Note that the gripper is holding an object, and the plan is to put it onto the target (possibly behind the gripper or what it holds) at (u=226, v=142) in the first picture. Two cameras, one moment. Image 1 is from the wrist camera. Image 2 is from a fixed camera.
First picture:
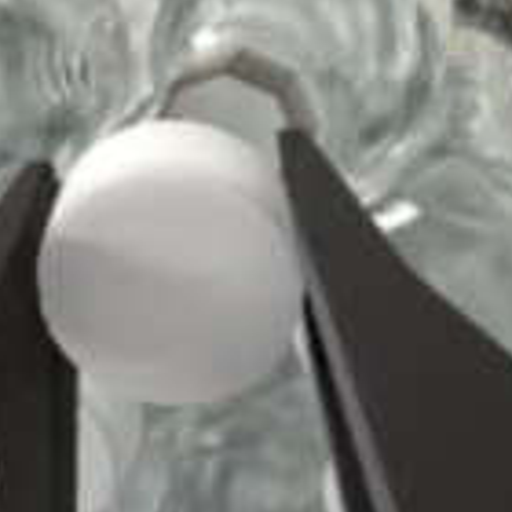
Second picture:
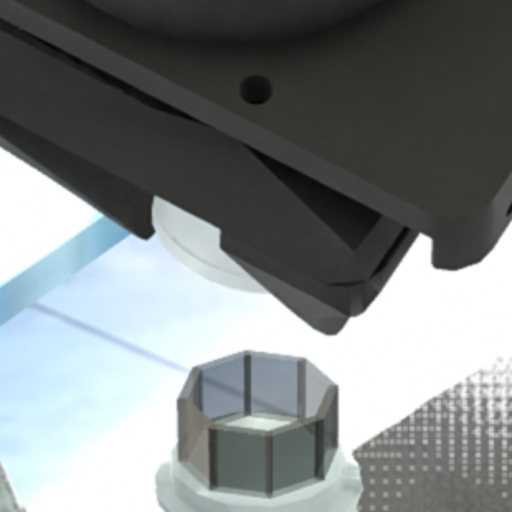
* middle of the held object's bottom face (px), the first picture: [174, 232]
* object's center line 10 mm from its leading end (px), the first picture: [169, 274]
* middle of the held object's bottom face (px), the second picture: [252, 229]
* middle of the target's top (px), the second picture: [258, 392]
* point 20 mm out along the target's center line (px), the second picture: [258, 271]
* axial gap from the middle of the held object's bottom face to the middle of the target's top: 27.7 mm
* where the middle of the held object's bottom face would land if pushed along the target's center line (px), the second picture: [252, 397]
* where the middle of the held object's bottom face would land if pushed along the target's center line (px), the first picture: [227, 153]
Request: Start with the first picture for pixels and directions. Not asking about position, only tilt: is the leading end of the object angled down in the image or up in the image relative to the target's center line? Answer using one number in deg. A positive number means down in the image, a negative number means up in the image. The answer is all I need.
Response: -1
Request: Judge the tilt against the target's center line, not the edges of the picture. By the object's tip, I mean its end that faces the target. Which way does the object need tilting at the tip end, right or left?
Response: Right
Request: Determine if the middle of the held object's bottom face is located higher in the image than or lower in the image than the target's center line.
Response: lower
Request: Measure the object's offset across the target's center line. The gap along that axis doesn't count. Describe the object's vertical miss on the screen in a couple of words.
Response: Too far down
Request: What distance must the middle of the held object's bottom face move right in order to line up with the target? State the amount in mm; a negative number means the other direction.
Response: -0.3
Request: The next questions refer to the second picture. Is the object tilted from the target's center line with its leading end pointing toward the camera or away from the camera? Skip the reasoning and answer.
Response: away
